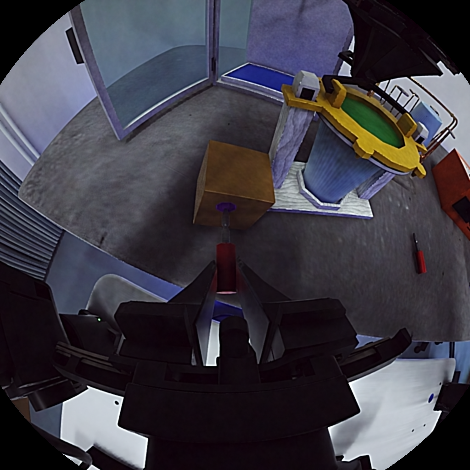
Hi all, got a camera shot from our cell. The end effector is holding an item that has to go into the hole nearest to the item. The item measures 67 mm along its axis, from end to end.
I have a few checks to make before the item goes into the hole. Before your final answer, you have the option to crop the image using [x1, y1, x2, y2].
[170, 170, 270, 270]
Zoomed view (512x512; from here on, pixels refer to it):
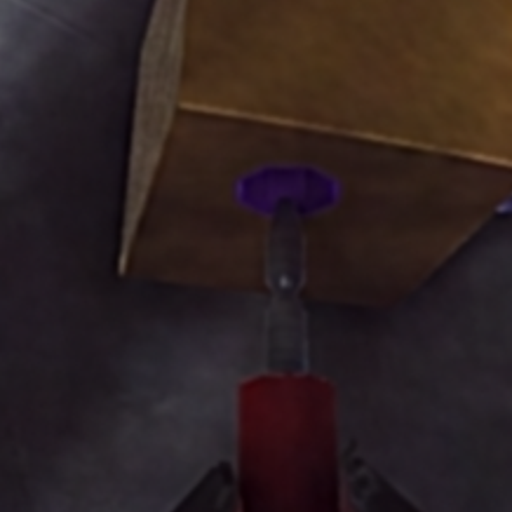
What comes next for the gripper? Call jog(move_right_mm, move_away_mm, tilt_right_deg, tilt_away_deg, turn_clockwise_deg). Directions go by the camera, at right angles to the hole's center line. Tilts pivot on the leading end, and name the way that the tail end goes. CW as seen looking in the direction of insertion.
jog(0.4, 1.8, -1, 3, 0)
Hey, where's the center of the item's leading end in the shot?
[285, 199]
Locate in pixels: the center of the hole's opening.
[287, 192]
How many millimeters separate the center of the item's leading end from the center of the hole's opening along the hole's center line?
2 mm
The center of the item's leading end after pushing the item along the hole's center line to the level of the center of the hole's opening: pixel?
[285, 186]
